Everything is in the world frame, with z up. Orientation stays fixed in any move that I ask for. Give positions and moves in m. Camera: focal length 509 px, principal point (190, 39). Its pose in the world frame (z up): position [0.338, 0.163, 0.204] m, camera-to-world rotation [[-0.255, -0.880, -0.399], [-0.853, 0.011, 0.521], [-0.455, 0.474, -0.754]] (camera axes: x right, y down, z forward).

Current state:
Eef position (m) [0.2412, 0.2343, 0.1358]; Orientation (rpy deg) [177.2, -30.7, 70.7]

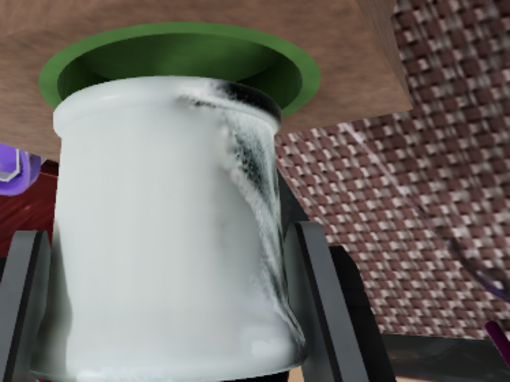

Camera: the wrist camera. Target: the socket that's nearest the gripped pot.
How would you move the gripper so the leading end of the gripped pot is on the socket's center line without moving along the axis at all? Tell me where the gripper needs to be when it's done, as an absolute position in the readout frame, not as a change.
[0.2474, 0.2271, 0.1379]
